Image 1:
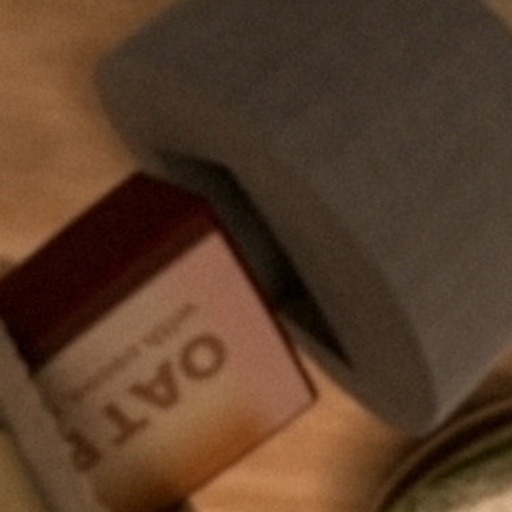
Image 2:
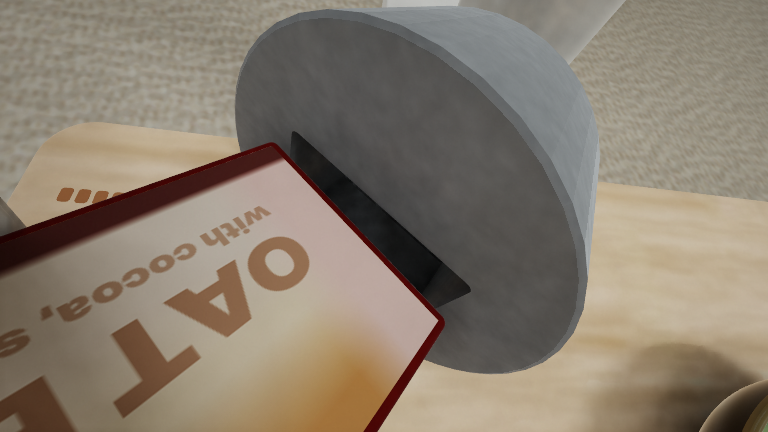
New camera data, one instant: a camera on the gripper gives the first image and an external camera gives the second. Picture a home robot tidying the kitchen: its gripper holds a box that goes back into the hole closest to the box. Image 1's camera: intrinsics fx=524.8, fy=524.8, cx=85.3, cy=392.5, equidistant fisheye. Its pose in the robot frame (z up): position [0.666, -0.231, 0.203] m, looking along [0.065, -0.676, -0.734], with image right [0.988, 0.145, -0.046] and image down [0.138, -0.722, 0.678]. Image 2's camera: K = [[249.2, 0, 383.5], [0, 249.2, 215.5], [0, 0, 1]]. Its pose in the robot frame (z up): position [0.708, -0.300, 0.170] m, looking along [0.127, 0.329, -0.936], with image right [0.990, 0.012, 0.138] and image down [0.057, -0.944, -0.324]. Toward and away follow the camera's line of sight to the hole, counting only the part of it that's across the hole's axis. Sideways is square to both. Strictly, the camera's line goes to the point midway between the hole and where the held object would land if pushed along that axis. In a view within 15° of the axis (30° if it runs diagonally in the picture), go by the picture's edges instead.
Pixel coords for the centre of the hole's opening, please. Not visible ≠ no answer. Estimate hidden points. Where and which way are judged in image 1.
(255, 253)
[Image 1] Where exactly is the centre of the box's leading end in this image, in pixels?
(233, 277)
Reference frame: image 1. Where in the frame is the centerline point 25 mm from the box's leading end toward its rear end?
(152, 340)
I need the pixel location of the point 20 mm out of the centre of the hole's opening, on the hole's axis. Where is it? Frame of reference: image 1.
(195, 307)
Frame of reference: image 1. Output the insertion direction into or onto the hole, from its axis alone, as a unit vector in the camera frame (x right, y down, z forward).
[0.73, -0.65, -0.20]
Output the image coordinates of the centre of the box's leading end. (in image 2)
(338, 256)
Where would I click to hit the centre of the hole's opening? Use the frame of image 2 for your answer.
(355, 243)
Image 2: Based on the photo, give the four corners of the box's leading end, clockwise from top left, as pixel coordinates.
(274, 137), (451, 320), (384, 343), (275, 220)
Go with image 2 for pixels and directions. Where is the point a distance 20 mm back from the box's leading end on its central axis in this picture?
(278, 303)
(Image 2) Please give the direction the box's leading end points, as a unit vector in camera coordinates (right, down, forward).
[0.63, -0.49, 0.60]
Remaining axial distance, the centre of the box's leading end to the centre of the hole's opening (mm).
8.5 mm
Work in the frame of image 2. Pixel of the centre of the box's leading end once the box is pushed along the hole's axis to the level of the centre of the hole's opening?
(356, 239)
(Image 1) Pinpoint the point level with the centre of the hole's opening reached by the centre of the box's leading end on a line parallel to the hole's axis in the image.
(258, 255)
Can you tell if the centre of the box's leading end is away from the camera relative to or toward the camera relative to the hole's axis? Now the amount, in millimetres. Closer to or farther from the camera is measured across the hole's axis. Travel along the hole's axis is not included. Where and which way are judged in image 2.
toward, 2.0 mm
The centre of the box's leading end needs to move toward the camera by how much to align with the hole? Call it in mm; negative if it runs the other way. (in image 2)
-2.0
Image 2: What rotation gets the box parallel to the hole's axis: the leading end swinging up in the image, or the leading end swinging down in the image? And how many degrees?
up, 4°
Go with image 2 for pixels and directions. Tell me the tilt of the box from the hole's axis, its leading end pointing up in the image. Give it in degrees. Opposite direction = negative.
-4
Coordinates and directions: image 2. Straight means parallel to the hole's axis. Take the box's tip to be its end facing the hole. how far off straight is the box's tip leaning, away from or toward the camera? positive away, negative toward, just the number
-2°
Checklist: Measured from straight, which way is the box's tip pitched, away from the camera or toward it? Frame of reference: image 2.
The tip is pitched 2° toward the camera.
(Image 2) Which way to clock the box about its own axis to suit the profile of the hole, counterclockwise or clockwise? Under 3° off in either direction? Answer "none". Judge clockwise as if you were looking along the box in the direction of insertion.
none
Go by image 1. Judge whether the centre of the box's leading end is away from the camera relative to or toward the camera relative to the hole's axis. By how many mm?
toward, 1.9 mm
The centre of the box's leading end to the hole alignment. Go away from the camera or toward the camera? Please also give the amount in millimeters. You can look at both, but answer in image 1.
away, 1.9 mm
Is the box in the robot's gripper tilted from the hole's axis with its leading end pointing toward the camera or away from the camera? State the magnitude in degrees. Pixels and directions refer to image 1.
away, 1°
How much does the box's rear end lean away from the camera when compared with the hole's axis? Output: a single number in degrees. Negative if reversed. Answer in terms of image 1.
-1
